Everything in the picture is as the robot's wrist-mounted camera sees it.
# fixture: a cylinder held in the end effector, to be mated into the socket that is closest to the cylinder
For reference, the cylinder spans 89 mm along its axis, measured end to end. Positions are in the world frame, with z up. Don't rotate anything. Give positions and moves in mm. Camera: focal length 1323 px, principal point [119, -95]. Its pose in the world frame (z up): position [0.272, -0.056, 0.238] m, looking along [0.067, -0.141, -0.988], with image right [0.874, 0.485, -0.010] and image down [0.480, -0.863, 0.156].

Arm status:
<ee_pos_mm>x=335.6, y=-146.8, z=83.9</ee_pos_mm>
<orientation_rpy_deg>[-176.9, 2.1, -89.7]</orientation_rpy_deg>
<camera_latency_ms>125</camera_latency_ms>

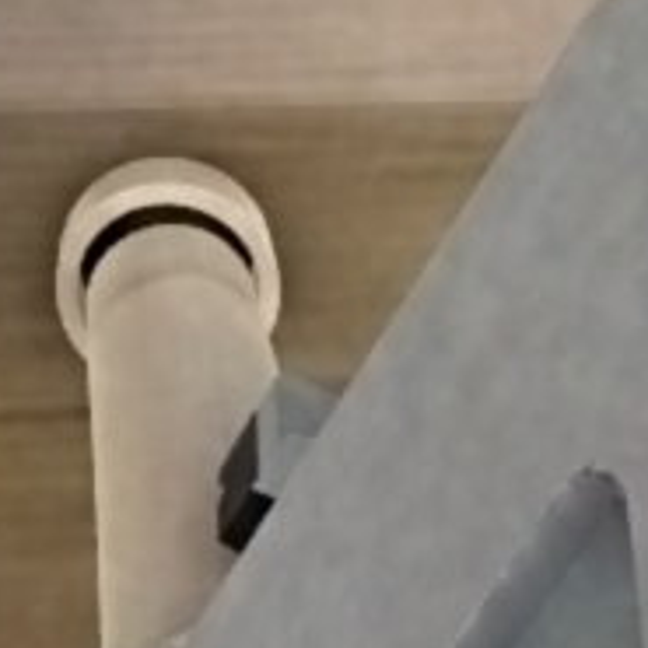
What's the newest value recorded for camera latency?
125 ms
